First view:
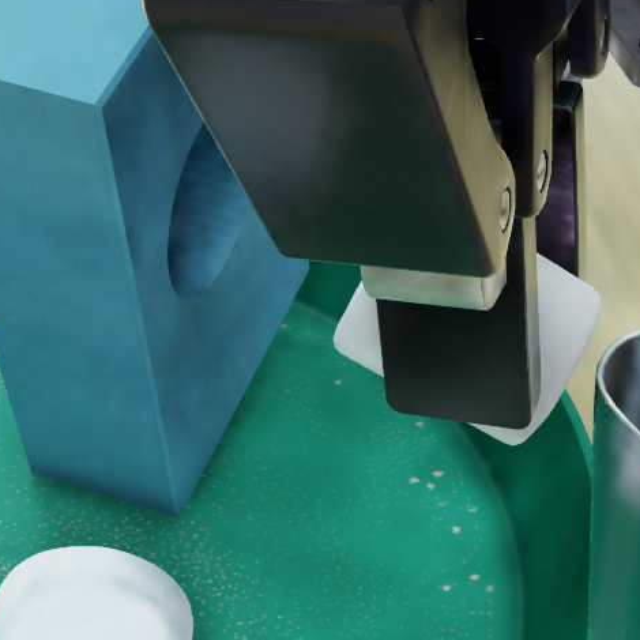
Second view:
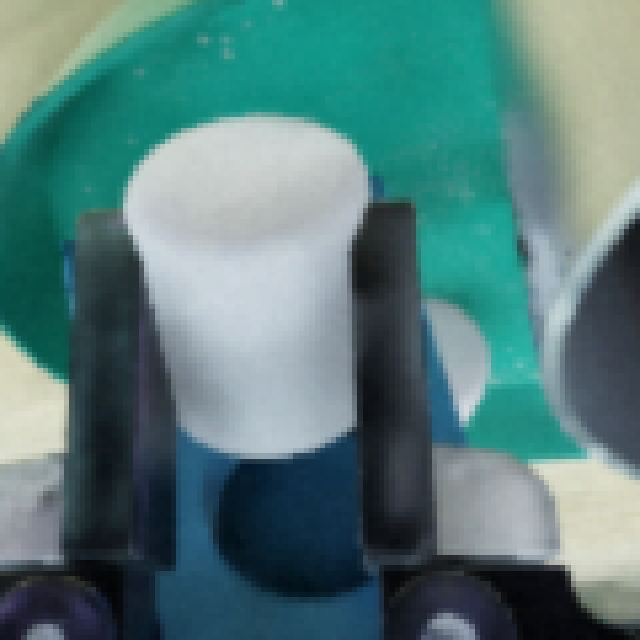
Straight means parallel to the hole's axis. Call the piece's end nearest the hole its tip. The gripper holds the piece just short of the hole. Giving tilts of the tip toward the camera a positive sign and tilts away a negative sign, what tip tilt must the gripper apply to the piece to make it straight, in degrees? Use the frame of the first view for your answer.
-16°
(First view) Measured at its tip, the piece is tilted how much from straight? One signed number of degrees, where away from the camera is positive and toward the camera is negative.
-16°
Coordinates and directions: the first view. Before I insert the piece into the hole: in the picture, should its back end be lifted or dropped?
Lifted
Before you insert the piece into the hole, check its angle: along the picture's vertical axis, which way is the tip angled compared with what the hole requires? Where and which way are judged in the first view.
Up
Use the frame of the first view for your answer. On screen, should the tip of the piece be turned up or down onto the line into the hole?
down
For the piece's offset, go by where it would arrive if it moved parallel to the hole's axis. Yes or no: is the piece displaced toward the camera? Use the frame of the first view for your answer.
No
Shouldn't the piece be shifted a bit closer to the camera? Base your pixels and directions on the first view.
Yes
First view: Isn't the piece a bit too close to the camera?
No
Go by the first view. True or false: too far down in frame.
True
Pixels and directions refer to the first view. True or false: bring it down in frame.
False
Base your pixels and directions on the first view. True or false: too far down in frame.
True
